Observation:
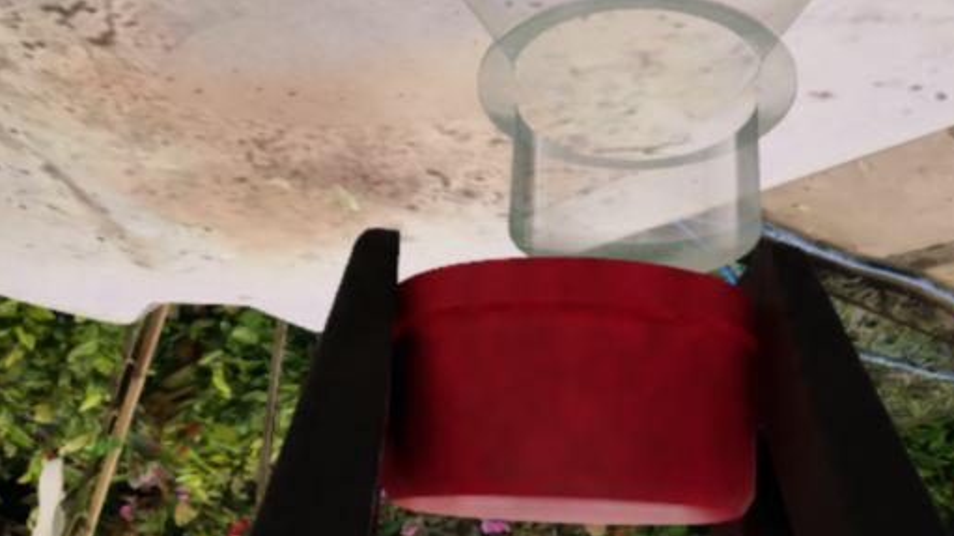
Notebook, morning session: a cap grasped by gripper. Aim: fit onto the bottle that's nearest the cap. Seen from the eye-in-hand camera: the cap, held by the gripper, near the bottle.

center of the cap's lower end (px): (570, 307)
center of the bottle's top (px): (633, 234)
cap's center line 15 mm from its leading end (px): (565, 478)
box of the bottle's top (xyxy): [507, 177, 760, 281]
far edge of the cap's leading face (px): (573, 344)
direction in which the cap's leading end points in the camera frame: [0.04, -0.97, 0.24]
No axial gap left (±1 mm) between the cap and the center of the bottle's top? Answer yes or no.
no
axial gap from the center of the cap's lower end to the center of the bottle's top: 11.8 mm
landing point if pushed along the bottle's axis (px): (574, 186)
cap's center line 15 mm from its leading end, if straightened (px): (564, 475)
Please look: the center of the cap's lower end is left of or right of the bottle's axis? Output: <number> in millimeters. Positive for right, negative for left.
-5.7
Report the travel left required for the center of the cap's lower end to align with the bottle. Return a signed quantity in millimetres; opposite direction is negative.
-5.7
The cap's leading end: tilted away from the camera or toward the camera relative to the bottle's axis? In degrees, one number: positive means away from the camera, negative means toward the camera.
-6.8
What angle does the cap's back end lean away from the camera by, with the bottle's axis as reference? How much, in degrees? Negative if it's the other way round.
6.8
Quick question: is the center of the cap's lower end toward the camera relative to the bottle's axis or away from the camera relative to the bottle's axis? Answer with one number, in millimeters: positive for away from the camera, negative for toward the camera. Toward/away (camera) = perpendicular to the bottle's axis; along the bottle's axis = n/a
-10.4
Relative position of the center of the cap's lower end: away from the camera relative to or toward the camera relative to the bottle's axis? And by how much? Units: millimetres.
toward, 10.4 mm
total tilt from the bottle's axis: 6.8°
